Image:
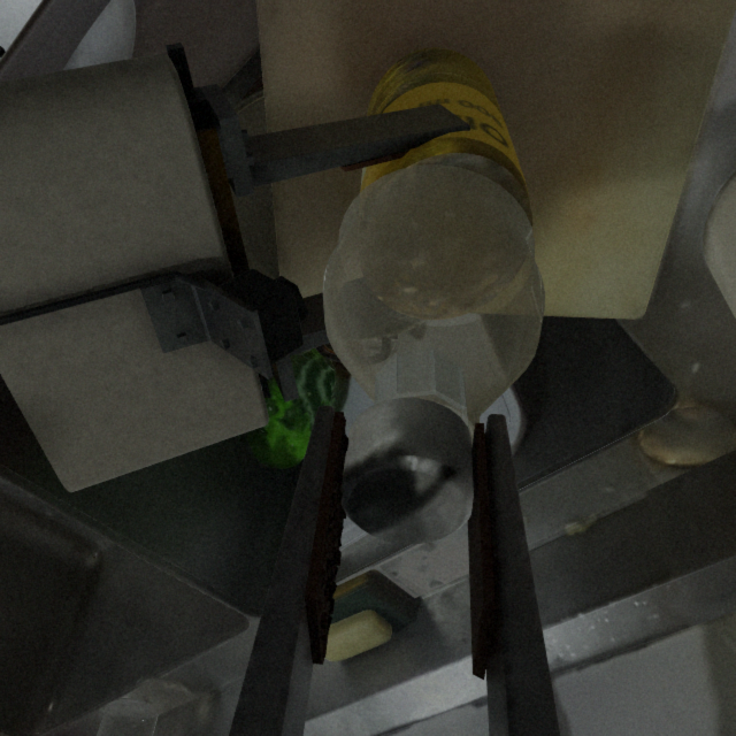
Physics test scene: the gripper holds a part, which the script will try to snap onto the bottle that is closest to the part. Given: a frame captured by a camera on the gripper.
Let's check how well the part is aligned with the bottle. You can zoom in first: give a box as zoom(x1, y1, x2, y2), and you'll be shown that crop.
zoom(290, 360, 500, 570)
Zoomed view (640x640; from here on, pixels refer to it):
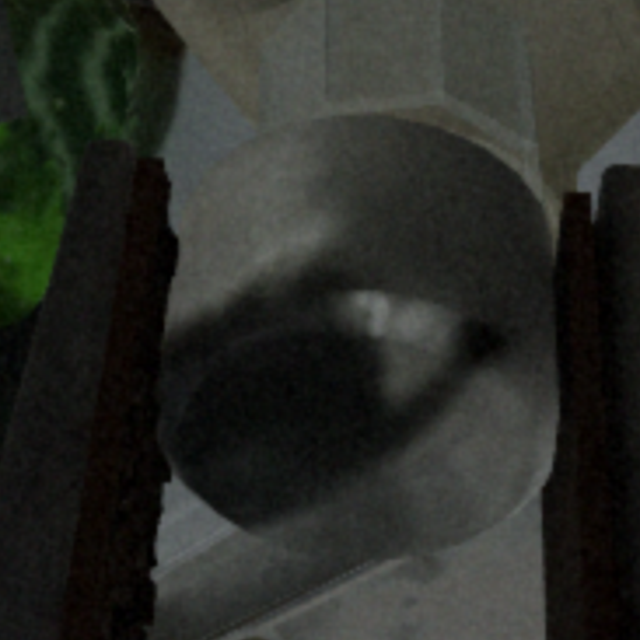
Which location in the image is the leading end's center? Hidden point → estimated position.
(364, 253)
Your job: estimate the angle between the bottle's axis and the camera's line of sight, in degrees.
44
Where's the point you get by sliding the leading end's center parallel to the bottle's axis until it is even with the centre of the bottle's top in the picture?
(364, 196)
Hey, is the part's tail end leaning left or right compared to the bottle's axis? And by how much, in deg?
1° left
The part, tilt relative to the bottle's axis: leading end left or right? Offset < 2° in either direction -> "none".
none
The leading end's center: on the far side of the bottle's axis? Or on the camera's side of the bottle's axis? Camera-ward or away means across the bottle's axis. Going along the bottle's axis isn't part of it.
Camera's side
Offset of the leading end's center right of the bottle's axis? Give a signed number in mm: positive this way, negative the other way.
-3.0
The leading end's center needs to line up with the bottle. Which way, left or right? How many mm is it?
3.0 mm right
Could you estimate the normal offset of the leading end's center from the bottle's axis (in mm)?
3.0
